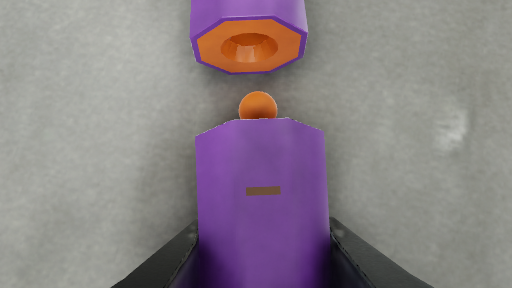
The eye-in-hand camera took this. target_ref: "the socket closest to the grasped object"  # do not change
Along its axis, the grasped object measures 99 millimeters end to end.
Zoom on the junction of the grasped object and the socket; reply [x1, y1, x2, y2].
[140, 0, 420, 280]
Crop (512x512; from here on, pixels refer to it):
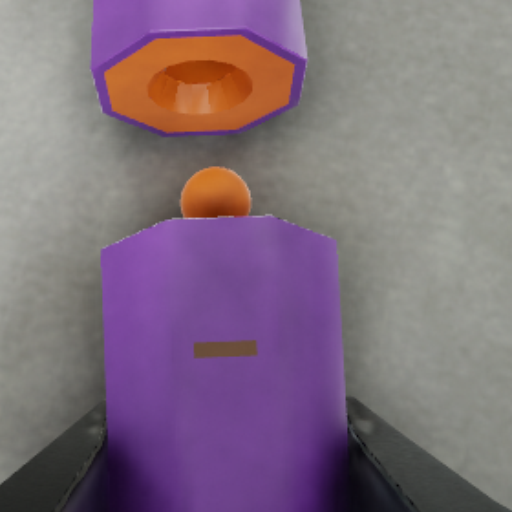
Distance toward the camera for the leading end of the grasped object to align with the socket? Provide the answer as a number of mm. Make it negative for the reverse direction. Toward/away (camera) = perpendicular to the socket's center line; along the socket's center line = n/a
-1
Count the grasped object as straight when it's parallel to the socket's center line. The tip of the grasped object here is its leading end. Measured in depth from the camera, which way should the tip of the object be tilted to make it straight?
Toward the camera
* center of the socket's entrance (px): [200, 88]
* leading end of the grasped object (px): [214, 170]
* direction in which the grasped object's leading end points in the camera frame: [-0.04, -0.94, 0.34]
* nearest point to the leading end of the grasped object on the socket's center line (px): [204, 173]
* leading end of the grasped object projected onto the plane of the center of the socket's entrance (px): [210, 85]
